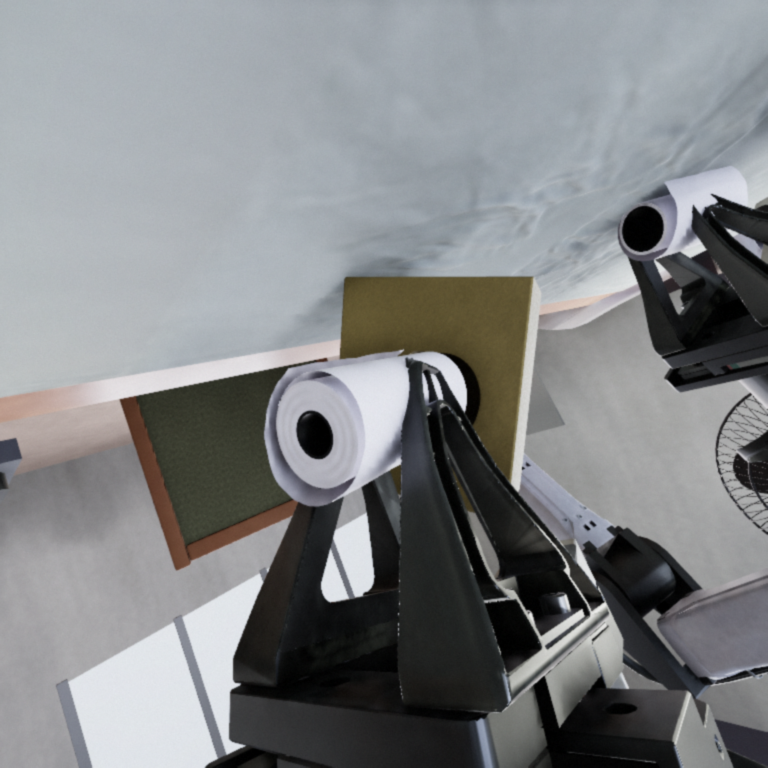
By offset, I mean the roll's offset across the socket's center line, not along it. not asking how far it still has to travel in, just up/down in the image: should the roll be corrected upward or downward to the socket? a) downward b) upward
a
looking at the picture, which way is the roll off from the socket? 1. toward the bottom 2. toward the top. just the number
2
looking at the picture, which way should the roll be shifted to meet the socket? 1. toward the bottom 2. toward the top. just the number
1
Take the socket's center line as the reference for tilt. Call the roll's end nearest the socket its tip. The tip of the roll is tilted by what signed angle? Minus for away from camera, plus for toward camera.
+10°
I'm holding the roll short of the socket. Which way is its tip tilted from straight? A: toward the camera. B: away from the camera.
A
